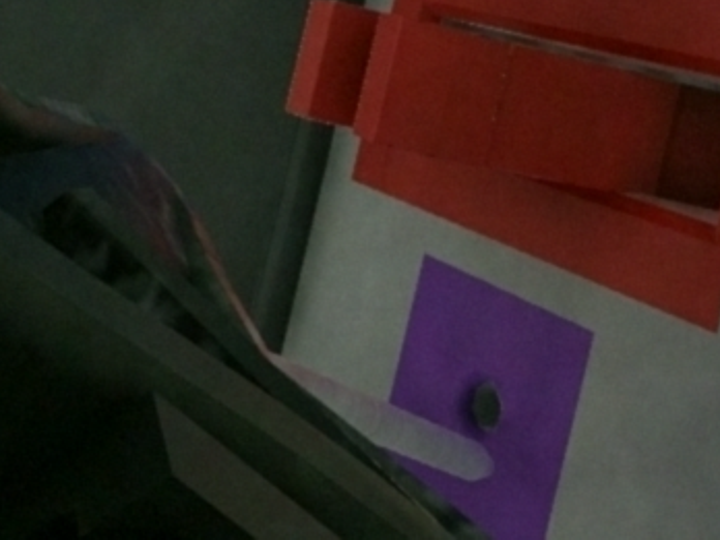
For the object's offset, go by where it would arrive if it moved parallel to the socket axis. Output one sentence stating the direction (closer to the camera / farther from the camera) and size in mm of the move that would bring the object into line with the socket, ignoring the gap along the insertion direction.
Move it 7.7 mm farther from the camera.

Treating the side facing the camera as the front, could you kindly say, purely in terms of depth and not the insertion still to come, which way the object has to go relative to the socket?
Toward the back

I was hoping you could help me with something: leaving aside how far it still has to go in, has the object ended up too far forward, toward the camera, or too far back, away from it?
forward

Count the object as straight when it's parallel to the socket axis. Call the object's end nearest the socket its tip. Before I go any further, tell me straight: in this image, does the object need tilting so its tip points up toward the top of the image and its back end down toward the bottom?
Yes

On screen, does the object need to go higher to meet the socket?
Yes

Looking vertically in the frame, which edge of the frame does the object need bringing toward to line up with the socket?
The top edge

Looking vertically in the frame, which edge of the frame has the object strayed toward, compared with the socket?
The bottom edge

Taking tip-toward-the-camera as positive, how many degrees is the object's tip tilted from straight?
-20 degrees

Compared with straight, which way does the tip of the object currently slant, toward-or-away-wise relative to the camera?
Away from the camera

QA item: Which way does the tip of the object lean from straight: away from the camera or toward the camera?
The tip leans 20° away from the camera.
